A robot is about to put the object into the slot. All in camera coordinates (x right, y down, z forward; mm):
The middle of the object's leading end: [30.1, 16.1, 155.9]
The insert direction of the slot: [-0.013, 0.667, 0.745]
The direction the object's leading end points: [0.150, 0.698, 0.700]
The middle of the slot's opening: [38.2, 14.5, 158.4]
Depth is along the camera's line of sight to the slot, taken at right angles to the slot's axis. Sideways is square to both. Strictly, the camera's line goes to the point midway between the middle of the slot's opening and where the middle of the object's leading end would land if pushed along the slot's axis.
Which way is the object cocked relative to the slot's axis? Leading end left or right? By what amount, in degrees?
Right, 10 degrees
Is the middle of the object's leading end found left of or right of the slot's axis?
Left
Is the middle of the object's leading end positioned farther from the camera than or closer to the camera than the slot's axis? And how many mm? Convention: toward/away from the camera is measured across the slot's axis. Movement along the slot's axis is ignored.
Closer, 6 mm
